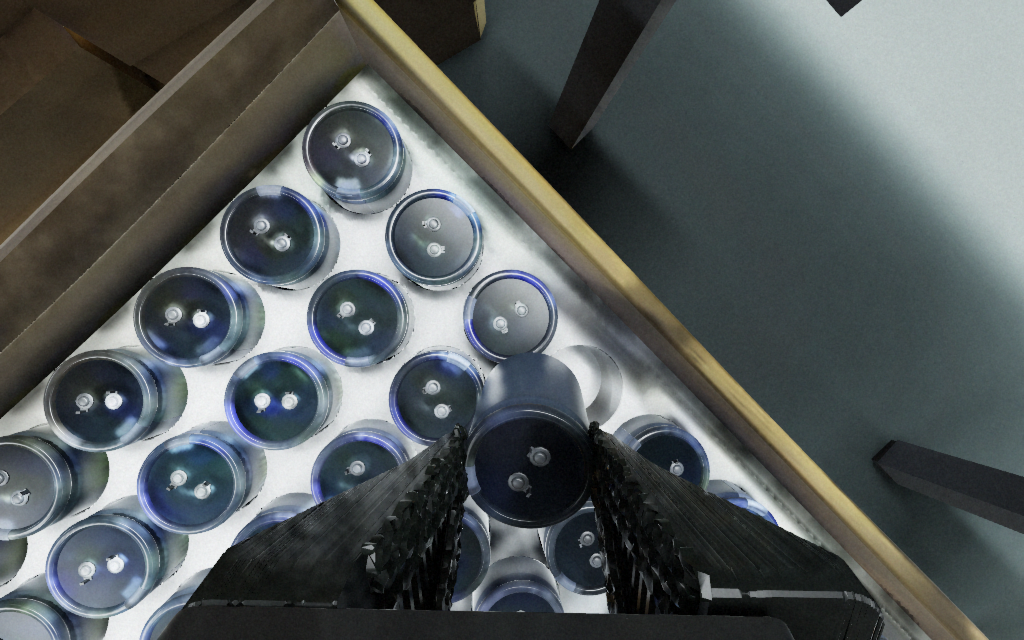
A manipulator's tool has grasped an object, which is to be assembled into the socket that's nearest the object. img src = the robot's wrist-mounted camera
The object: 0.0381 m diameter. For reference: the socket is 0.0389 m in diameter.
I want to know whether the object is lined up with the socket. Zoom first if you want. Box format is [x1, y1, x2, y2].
[310, 230, 660, 580]
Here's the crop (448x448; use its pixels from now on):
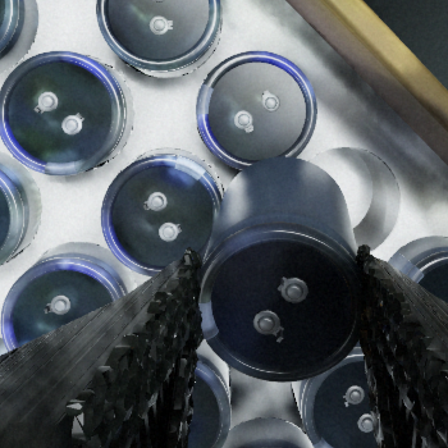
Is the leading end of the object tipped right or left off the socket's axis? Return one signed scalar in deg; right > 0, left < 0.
8
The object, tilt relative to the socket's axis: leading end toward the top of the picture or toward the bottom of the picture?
up
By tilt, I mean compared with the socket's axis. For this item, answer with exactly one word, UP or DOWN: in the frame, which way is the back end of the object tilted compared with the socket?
DOWN
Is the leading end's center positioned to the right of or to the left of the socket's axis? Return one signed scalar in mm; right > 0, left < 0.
-25.4
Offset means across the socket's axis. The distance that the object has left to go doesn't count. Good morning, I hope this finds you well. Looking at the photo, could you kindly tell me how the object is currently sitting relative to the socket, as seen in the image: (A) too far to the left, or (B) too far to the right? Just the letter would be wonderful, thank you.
A
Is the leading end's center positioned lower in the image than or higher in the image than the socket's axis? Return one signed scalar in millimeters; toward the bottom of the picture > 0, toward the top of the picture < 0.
-1.0
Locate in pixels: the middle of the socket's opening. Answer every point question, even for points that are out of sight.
[345, 203]
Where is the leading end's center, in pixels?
[283, 216]
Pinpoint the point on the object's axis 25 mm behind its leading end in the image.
[282, 255]
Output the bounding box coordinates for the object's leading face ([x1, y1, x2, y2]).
[220, 155, 347, 273]
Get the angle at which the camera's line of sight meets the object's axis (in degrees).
24
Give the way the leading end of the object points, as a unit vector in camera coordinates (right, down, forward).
[0.06, -0.24, 0.97]
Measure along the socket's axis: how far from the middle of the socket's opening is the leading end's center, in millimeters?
27.4 mm
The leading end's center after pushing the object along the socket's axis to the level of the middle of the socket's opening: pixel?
[273, 201]
